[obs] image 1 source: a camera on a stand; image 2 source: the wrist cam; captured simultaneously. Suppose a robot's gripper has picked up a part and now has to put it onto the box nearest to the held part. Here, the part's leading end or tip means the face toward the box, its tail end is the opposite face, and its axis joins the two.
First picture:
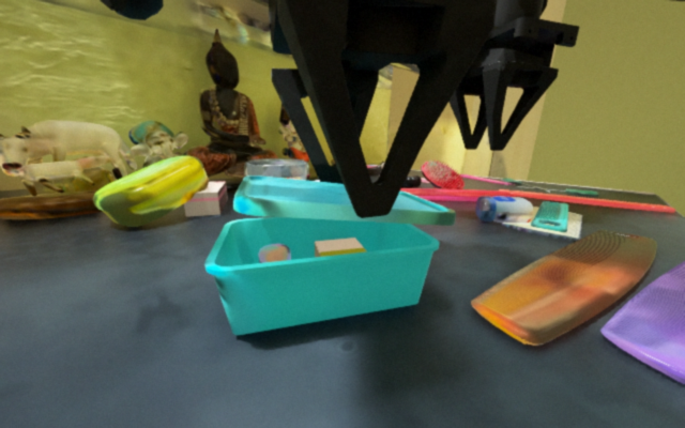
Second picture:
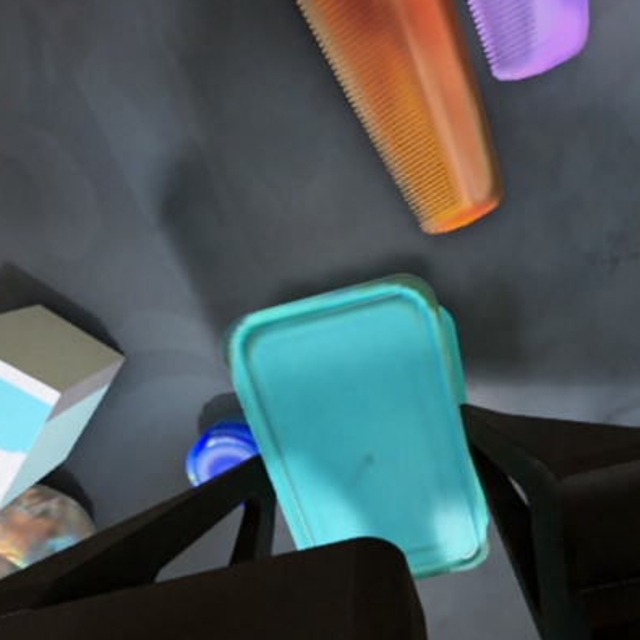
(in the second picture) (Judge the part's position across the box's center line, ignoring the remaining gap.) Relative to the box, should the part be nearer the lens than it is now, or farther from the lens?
Farther
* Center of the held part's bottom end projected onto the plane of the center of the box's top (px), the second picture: (368, 430)
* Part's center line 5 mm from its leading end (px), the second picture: (366, 456)
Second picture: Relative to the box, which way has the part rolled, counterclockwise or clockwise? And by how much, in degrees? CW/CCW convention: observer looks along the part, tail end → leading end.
Counterclockwise, 1 deg
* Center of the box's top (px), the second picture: (388, 452)
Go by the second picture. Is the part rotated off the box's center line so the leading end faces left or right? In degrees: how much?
Right, 2 deg
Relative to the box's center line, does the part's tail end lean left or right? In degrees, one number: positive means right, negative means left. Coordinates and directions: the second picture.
-2
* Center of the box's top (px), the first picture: (324, 231)
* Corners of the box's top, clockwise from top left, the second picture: (254, 343), (450, 296), (491, 536), (342, 567)
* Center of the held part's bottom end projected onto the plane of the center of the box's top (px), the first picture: (342, 226)
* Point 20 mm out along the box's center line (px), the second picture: (390, 483)
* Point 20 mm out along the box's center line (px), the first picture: (323, 195)
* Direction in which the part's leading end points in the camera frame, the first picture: [-0.14, 0.96, 0.24]
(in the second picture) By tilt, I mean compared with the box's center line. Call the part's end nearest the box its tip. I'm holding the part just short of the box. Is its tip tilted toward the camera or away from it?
Away from the camera.
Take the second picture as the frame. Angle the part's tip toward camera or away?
toward
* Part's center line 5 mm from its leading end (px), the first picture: (343, 194)
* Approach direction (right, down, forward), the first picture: [-0.02, 0.96, 0.28]
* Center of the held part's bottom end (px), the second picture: (367, 450)
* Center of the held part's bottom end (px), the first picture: (342, 203)
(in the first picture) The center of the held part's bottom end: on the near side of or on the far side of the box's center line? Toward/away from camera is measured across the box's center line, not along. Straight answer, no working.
Far side
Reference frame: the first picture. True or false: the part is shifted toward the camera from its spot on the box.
False
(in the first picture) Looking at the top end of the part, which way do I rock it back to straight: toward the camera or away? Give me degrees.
Toward the camera, 2°
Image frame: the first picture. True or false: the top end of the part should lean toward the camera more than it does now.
True
